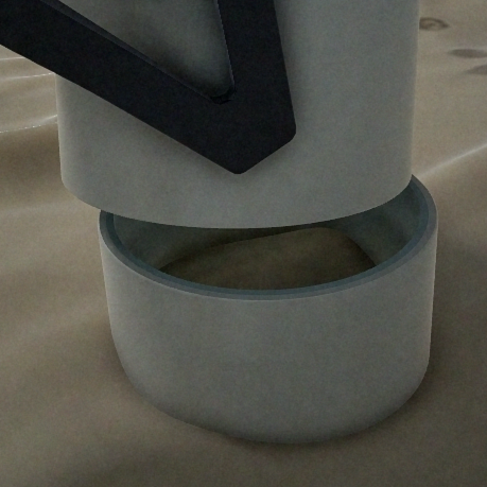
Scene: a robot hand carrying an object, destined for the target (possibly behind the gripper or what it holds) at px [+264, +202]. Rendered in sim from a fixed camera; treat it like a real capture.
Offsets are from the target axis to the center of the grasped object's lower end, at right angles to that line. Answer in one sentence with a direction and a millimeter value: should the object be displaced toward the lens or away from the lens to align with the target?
It should be displaced 4.0 mm toward the lens.

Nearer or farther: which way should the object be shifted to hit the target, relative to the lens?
Nearer

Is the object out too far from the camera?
Yes

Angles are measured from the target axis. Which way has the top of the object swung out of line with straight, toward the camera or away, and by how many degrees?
Away from the camera, 9°

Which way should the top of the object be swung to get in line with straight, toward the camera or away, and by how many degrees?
Toward the camera, 9°

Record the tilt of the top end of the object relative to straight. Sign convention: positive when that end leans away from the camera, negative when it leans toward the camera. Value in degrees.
9°

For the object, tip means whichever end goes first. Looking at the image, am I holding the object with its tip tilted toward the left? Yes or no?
Yes

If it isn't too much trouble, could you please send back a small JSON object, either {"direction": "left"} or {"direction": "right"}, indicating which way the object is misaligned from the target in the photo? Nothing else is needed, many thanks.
{"direction": "left"}
